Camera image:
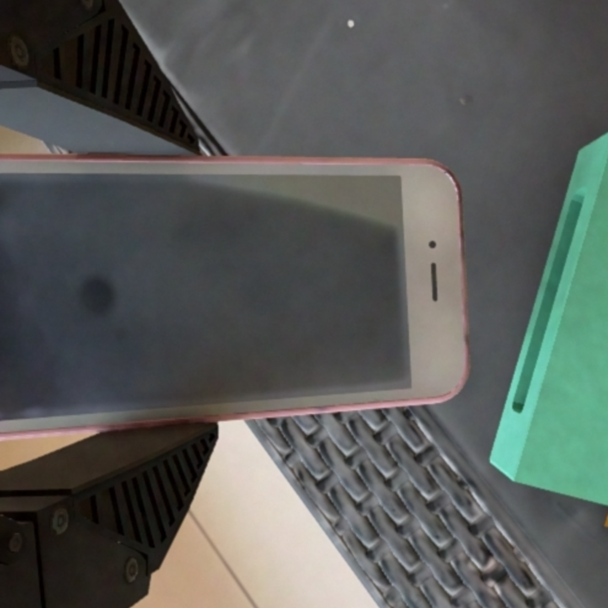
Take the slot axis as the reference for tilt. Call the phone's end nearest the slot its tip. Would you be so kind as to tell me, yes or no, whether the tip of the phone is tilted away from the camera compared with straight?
Yes
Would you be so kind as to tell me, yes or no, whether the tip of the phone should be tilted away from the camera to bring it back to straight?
No
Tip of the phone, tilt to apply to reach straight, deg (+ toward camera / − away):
7°
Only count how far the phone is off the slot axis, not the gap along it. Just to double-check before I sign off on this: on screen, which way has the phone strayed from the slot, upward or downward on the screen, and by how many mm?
Downward, 2 mm
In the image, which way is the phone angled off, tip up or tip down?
Tip up
